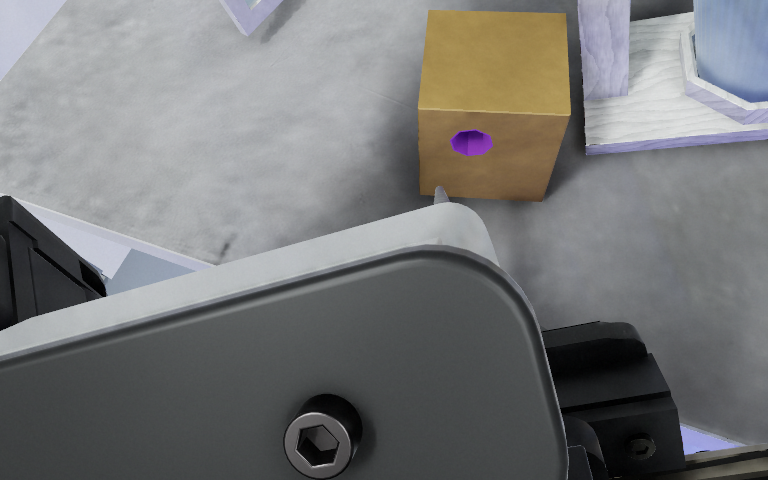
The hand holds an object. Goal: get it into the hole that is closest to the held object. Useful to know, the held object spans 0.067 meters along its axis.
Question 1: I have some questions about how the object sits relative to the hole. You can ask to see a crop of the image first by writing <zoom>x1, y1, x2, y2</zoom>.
<zoom>360, 80, 530, 250</zoom>
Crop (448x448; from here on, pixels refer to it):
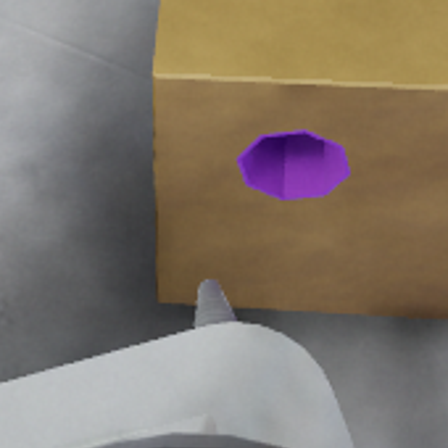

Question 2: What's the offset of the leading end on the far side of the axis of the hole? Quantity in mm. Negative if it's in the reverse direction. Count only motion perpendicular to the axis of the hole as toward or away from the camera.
-7.0

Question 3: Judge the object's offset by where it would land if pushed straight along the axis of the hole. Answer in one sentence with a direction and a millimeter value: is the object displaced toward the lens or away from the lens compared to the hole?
It is displaced 7.0 mm toward the lens.

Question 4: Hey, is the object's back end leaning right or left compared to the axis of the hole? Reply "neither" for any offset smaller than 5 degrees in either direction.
right

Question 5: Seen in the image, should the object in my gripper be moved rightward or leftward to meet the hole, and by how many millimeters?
Rightward, 11.6 mm

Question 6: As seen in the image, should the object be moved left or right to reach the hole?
Right

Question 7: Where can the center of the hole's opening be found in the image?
[293, 166]

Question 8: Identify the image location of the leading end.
[208, 283]

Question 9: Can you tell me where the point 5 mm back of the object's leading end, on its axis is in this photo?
[213, 311]

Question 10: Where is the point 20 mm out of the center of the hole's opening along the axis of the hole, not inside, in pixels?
[288, 272]

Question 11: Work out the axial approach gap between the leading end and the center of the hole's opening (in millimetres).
27.4

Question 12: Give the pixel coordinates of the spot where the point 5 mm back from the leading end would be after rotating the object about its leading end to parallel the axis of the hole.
[206, 312]

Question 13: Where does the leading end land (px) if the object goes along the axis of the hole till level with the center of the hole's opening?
[220, 134]
